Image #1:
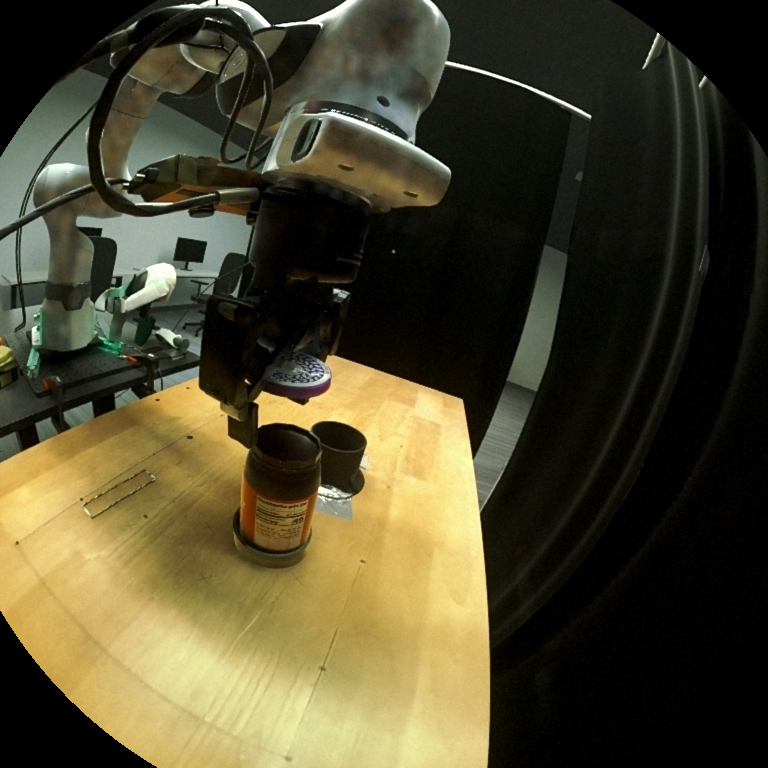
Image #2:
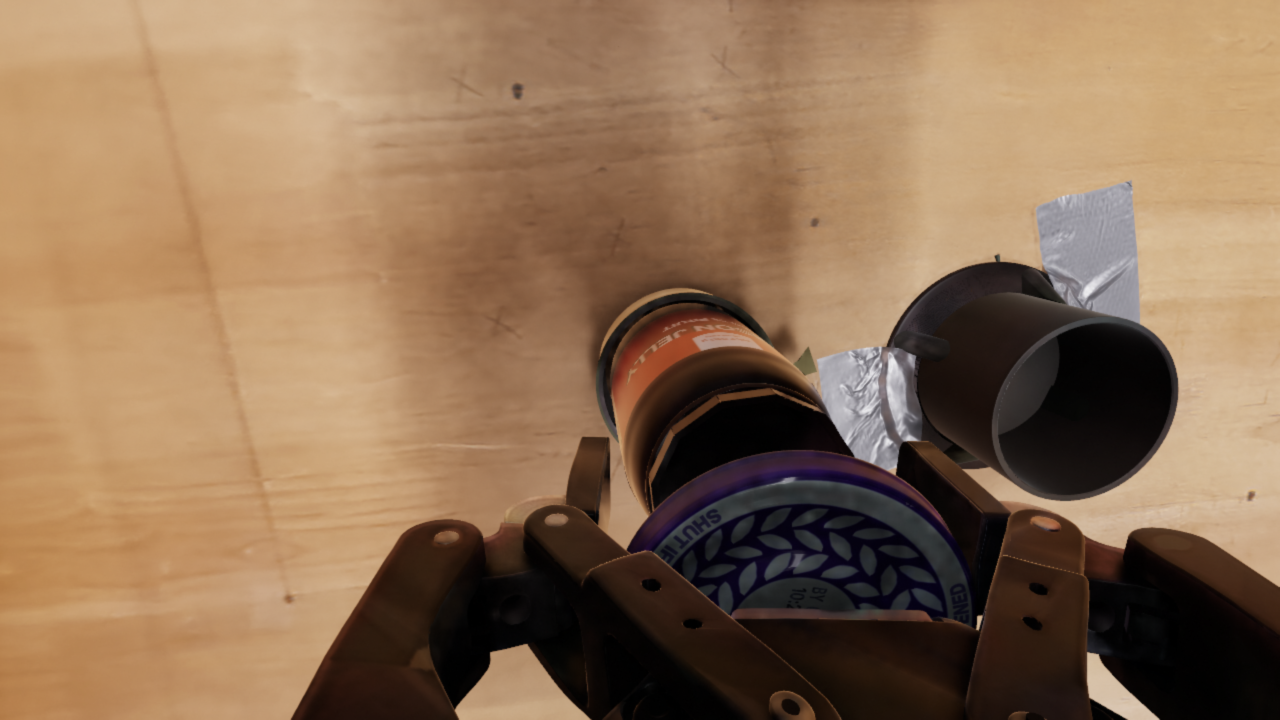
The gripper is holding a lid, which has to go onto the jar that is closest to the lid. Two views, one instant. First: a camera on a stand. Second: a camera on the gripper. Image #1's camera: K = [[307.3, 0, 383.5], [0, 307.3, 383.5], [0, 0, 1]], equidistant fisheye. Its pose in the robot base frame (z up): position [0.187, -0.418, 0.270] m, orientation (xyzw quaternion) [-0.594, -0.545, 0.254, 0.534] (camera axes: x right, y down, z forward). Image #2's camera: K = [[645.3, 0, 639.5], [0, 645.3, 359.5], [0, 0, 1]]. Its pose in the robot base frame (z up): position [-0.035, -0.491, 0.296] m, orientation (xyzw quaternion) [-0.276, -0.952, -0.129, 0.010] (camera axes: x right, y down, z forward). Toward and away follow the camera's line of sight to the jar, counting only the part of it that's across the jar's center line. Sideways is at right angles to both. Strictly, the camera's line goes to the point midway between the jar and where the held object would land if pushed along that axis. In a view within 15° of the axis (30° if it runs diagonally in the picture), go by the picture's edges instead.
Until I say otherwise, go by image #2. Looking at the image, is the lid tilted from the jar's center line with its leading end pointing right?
Yes
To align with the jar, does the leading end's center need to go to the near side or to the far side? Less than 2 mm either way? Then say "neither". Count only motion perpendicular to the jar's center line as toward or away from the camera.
Far side
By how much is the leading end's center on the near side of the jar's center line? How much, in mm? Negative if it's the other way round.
9.9
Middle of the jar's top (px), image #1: (287, 440)
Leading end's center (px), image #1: (286, 374)
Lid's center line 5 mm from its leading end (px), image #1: (287, 368)
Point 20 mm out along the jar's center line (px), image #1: (291, 420)
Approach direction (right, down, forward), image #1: [-0.28, 0.91, 0.30]
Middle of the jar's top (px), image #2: (756, 495)
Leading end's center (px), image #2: (786, 608)
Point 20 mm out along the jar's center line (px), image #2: (777, 530)
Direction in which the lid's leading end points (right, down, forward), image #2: [0.00, -0.28, 0.96]
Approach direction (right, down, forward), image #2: [-0.09, -0.24, 0.97]
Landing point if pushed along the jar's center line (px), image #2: (720, 479)
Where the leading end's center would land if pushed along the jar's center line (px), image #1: (275, 442)
